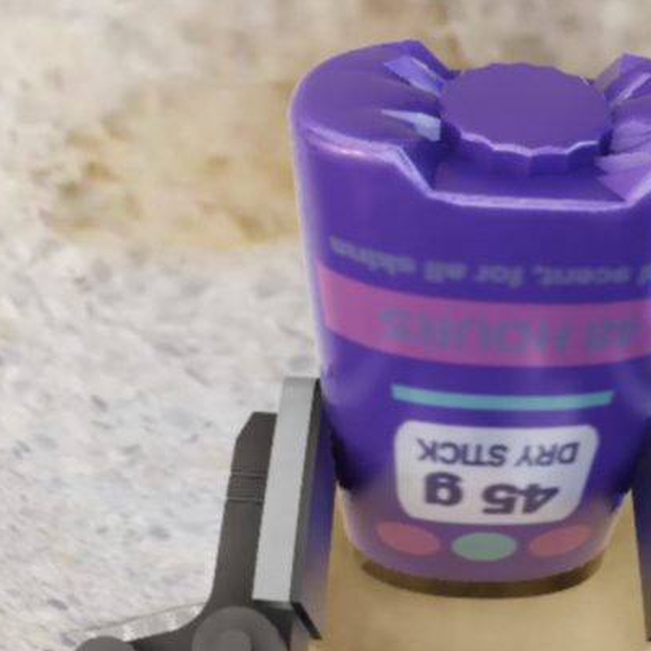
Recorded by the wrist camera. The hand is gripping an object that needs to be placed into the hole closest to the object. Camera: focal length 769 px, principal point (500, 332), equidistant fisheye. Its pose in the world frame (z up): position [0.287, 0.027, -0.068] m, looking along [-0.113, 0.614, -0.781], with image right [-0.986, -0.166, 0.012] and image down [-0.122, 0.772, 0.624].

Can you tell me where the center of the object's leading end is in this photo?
(479, 516)

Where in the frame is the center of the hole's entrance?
(478, 539)

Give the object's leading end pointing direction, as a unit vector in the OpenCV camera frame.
[-0.08, 0.67, 0.74]

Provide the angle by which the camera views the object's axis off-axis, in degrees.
28°

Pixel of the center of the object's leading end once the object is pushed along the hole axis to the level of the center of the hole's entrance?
(475, 548)

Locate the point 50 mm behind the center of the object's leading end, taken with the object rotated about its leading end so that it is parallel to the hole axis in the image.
(503, 311)

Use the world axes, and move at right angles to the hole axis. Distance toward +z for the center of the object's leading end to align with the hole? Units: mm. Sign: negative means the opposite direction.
-2

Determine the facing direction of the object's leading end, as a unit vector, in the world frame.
[-0.09, 0.98, -0.16]

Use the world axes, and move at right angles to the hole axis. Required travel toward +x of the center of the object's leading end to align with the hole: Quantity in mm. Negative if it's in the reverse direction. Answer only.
-1

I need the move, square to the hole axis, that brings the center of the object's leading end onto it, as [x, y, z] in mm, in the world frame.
[-0.6, 0.0, -2.3]

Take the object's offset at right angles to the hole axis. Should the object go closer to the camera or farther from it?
Farther

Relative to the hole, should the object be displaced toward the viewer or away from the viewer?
Away from the viewer

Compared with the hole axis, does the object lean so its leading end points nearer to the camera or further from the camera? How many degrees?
further, 9°

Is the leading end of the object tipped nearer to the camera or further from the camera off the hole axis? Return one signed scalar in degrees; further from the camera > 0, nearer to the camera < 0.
9

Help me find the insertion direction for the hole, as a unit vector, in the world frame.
[-0.07, 1.00, 0.00]
